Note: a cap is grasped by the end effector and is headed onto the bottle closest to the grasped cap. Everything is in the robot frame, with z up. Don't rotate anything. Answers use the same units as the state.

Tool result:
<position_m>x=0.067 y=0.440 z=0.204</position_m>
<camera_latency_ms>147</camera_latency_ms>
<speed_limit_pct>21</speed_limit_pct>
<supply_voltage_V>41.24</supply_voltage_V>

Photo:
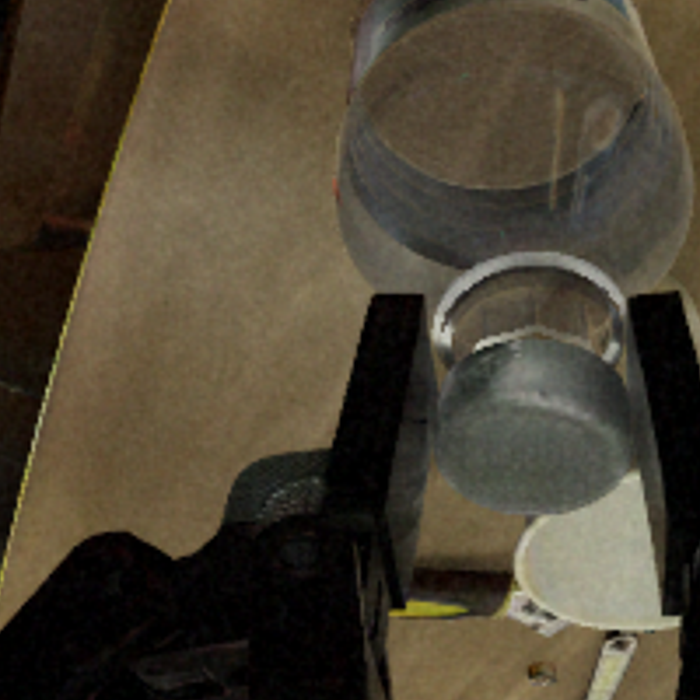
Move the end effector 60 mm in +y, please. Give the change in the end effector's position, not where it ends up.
x=0.000 y=0.060 z=0.000
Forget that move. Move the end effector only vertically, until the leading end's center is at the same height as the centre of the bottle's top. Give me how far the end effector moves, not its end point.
x=0.000 y=0.000 z=-0.008
